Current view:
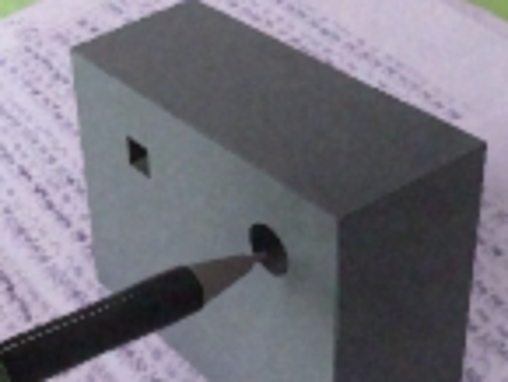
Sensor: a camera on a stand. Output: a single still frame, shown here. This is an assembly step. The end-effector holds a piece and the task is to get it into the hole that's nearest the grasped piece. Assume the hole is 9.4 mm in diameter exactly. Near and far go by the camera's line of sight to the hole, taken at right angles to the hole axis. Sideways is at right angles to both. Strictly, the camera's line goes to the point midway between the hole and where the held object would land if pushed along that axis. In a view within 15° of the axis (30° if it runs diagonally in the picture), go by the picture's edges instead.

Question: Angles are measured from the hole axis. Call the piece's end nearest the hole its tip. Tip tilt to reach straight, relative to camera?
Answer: 5° toward the camera.

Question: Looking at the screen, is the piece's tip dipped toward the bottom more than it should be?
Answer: Yes

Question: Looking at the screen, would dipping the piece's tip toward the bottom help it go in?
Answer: No
